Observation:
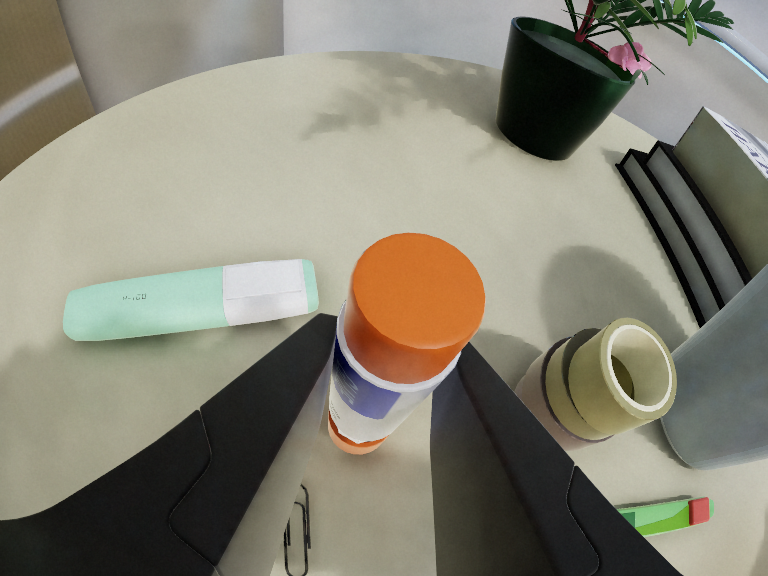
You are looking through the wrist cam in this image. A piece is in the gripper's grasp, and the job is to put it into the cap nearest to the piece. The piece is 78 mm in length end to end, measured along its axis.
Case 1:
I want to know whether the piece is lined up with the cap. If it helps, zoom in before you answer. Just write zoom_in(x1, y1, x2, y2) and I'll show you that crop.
zoom_in(290, 330, 430, 470)
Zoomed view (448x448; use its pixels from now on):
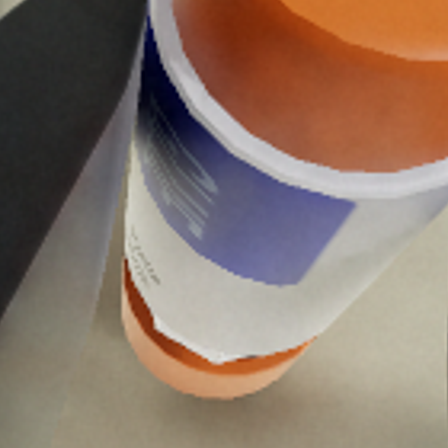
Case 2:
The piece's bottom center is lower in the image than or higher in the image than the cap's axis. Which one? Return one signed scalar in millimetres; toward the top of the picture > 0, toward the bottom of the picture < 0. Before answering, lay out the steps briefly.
Bottom at [226, 279], cap at [230, 271]
Gap along the axis ≈ 2.5 mm
Pushed straight in, it lands at [224, 284]
Its miss has a component of 13.9 px toward the bottom of the picture
Scale that way ≈ 9.66 px/mm
Offset = 13.9 / 9.66 = 1.4 mm
Final answer: -1.4
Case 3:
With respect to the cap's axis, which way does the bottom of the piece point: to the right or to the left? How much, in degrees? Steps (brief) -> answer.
Bottom at [226, 279]
50 mm back along its center line: [309, 101]
If it were straight, that would be at [300, 95]
The difference has a component of 9.8 px to the right
At about 16.58 px/mm, that's 9.8 / 16.58 = 0.6 mm
Its top leans asin(0.6 / 50) = 1° that way, so its bottom points to the left
Final answer: left, 1°
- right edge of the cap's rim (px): [322, 274]
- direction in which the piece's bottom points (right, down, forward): [-0.15, 0.52, 0.84]
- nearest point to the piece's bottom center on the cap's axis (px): [233, 265]
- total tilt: 1°
